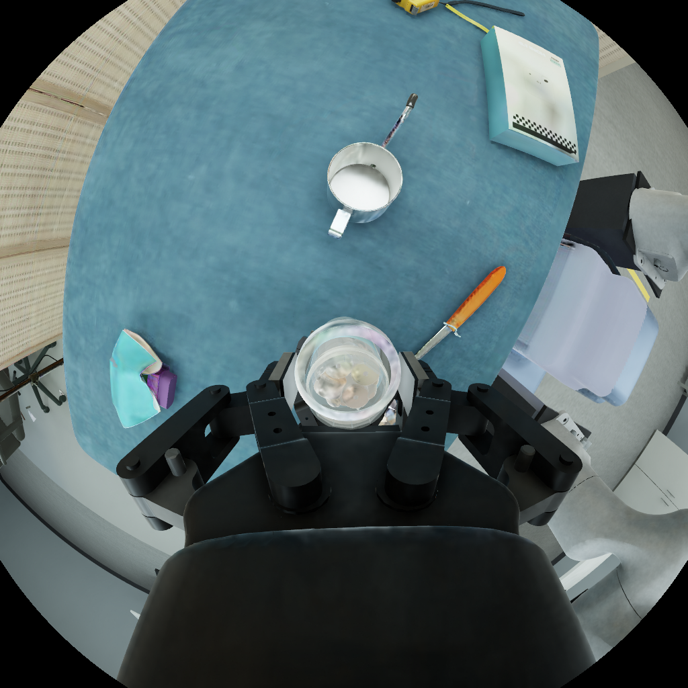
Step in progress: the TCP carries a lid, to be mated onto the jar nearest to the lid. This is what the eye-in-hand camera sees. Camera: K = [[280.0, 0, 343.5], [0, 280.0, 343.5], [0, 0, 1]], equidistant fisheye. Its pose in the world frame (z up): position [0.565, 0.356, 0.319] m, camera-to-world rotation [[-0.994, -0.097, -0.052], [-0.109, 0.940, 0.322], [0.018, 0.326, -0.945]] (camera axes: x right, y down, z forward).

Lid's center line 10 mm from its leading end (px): [348, 376]
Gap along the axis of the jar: 11.7 mm
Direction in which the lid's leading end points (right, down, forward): [-0.01, -0.32, 0.95]
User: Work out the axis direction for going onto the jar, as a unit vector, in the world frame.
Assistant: [0.00, 0.00, -1.00]
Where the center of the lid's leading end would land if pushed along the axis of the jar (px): [347, 360]
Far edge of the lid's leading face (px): [350, 411]
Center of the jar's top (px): [349, 396]
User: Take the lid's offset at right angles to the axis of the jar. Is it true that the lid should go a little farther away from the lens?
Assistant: Yes
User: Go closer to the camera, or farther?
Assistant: Farther.
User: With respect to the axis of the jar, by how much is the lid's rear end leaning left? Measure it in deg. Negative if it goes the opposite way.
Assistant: 0
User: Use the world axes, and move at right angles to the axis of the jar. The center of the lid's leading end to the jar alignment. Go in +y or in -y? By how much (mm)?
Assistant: +y, 23.9 mm
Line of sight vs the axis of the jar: 30°
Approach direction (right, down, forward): [-0.02, -0.33, 0.95]
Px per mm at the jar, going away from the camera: 1.4
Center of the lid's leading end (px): [347, 368]
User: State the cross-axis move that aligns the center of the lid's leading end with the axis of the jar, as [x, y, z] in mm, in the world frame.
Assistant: [-4.3, 23.9, 0.0]
